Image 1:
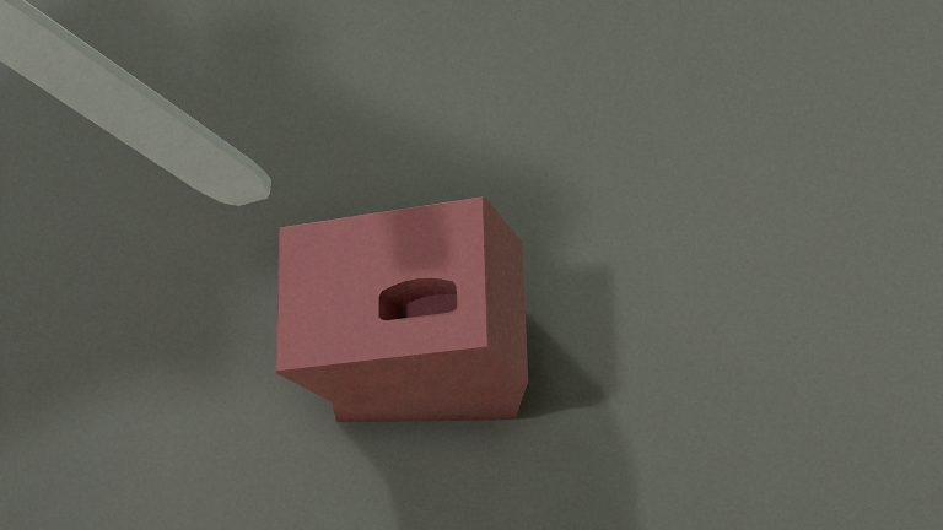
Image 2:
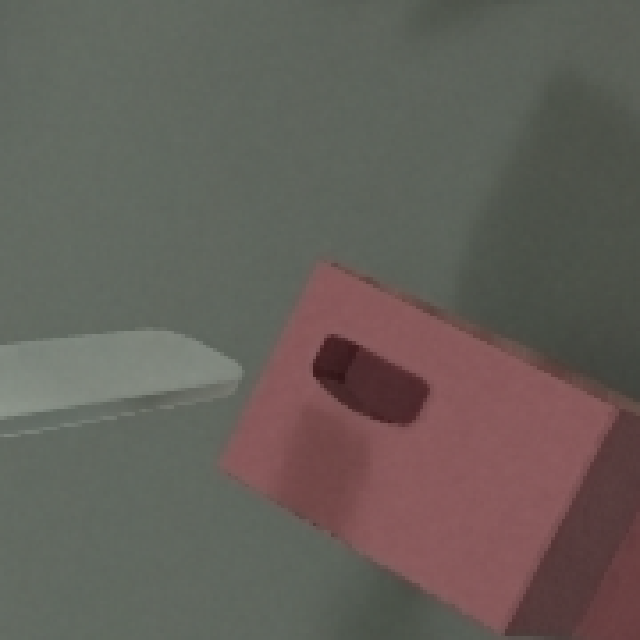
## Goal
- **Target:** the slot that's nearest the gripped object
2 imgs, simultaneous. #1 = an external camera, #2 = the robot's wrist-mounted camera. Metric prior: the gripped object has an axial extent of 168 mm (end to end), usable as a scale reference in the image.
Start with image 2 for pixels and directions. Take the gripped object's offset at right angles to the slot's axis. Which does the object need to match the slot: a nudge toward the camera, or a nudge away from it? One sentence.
It needs a nudge away from the camera.

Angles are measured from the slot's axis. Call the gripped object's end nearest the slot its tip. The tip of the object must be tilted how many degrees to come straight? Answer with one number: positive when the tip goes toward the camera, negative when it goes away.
+10.0°

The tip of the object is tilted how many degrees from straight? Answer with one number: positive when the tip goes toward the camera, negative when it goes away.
-10.0°

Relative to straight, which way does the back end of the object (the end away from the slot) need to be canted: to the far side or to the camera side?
Far side

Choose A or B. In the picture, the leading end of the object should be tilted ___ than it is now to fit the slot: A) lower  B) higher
A

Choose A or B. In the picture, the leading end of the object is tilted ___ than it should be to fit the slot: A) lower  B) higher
B

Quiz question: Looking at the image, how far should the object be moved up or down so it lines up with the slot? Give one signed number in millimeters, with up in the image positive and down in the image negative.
+2 mm
